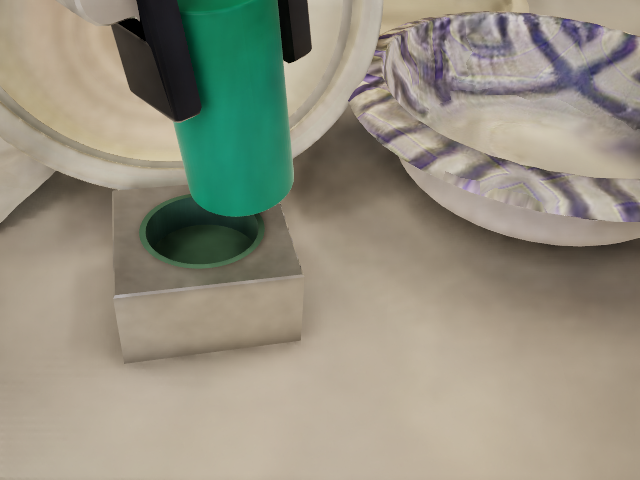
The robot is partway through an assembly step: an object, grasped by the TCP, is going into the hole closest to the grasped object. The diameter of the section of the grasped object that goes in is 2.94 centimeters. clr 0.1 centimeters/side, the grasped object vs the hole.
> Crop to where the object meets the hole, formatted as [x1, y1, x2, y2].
[40, 0, 410, 370]
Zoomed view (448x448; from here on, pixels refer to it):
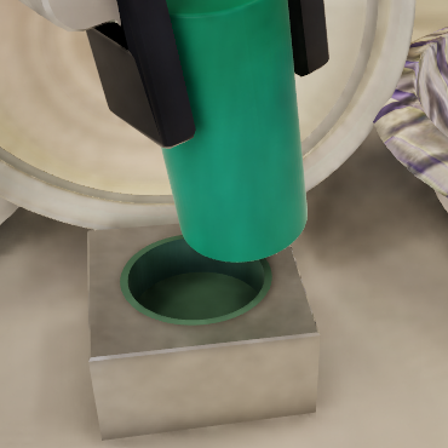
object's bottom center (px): [244, 218]
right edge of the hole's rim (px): [264, 274]

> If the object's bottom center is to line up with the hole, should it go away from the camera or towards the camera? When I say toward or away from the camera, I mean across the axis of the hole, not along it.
towards

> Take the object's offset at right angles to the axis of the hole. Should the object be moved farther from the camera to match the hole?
No

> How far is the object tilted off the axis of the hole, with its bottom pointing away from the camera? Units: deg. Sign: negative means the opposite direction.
+7

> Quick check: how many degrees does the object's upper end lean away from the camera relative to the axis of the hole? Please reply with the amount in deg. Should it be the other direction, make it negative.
-7
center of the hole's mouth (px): [196, 276]
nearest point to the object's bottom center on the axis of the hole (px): [194, 234]
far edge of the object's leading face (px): [240, 178]
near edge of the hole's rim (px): [196, 319]

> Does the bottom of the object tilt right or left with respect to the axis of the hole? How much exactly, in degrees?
7° right

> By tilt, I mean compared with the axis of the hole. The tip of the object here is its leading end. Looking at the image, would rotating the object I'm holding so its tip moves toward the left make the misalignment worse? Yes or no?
No
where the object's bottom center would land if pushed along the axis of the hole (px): [245, 259]
